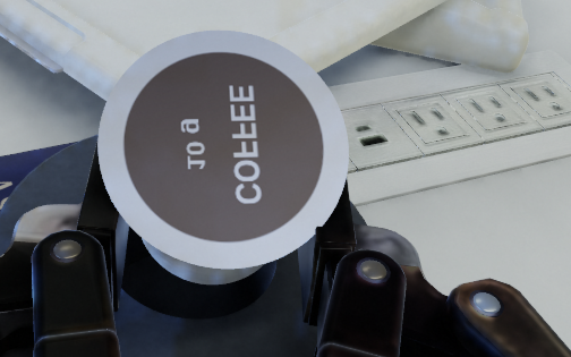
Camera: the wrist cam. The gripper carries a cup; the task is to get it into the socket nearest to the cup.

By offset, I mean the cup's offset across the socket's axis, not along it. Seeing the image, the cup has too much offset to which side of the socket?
The right
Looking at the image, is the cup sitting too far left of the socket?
No
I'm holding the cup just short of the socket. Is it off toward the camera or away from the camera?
It's off away from the camera.
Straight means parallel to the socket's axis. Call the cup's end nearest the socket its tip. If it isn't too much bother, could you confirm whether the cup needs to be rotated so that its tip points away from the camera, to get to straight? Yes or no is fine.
No
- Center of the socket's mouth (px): (191, 247)
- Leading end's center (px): (211, 210)
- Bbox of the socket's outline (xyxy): [103, 186, 276, 319]
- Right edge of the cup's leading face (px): (286, 222)
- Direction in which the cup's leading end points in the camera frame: [-0.05, 0.31, 0.95]
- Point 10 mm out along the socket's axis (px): (195, 220)
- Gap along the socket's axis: 12.0 mm
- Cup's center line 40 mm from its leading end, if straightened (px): (233, 79)
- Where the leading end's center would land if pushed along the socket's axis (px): (205, 242)
